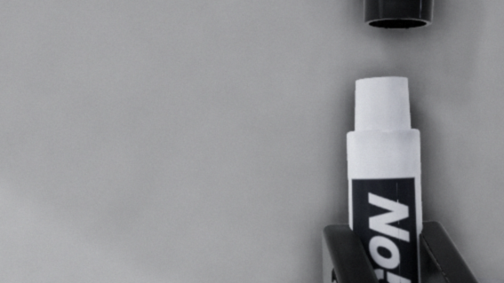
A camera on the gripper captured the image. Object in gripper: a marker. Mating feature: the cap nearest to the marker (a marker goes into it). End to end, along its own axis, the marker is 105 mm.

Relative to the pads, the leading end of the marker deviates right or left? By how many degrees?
0 deg
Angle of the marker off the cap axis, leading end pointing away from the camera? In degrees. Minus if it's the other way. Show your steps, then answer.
If it were straight, the marker would be seen about 85° from end-on
It's seen about 84° from end-on
Its tail end leans 85 - 84 = 1° toward the camera, so its leading end points away from the camera
Final answer: 1
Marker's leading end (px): (381, 79)
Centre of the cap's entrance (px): (397, 23)
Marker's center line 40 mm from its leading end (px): (386, 248)
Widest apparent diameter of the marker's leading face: 52 px
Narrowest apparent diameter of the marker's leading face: 6 px
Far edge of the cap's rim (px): (396, 28)
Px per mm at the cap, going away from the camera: 0.7
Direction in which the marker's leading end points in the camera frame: [-0.03, -1.00, -0.02]
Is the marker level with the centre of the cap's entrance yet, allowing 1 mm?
No
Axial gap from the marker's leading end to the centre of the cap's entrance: 13.1 mm
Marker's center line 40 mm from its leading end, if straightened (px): (374, 247)
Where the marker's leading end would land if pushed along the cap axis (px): (383, 24)
